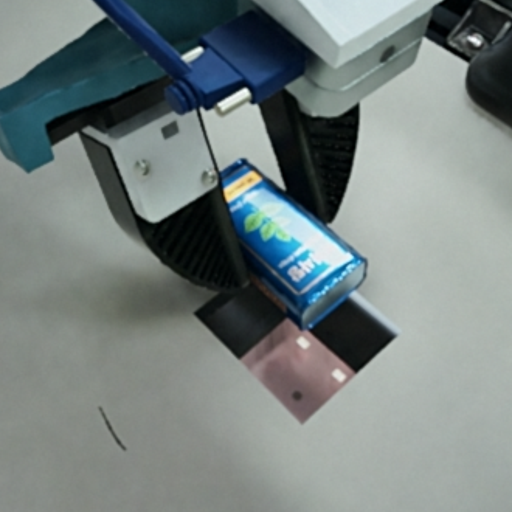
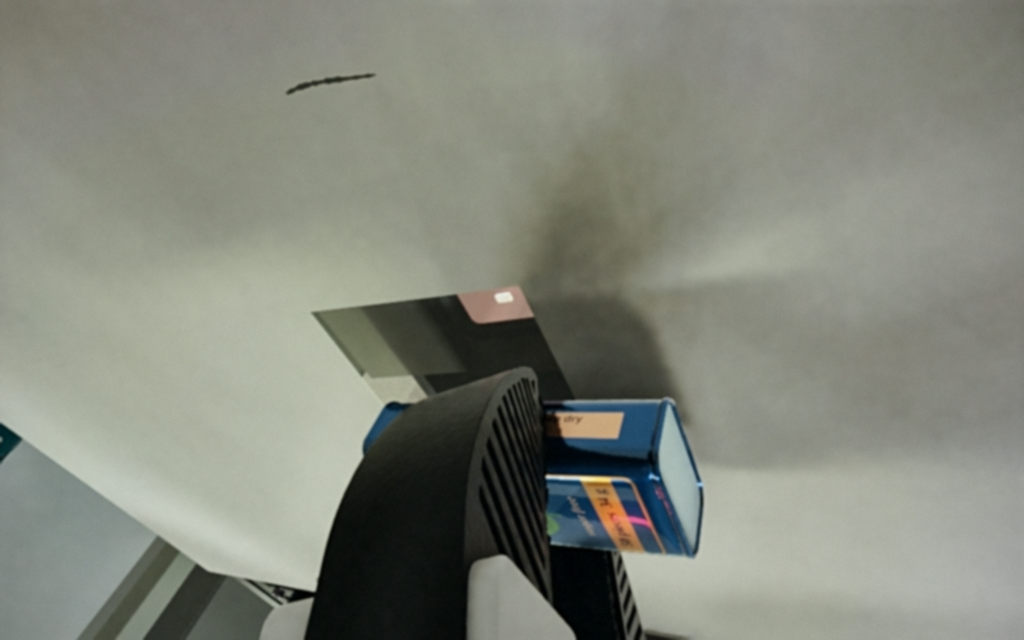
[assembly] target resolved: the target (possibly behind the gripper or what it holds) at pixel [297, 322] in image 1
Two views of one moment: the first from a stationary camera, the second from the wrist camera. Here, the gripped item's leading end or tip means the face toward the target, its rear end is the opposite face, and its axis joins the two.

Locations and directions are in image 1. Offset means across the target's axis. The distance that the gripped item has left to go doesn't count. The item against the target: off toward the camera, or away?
away
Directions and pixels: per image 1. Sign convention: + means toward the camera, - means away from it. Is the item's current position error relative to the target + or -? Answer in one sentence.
The error is -.
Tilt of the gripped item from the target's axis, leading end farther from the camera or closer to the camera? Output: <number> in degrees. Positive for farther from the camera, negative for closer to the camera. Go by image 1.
0
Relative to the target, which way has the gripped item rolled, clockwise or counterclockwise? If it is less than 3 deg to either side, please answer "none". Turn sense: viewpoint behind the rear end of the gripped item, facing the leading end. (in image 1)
none
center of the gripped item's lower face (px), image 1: [272, 253]
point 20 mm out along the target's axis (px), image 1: [297, 298]
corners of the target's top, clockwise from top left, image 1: [190, 313], [292, 236], [404, 331], [302, 426]
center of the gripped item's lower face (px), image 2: [540, 439]
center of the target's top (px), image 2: [453, 378]
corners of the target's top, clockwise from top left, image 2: [308, 311], [518, 283], [599, 444], [409, 440]
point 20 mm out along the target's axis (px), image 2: [425, 432]
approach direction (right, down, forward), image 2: [0.31, -0.67, 0.67]
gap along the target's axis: 12.9 mm
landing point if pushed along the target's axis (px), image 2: [552, 402]
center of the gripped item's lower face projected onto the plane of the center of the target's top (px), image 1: [273, 268]
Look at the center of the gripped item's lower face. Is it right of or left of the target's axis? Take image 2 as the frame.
right
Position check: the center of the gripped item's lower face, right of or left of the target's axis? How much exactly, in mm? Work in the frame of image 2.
right, 29.0 mm
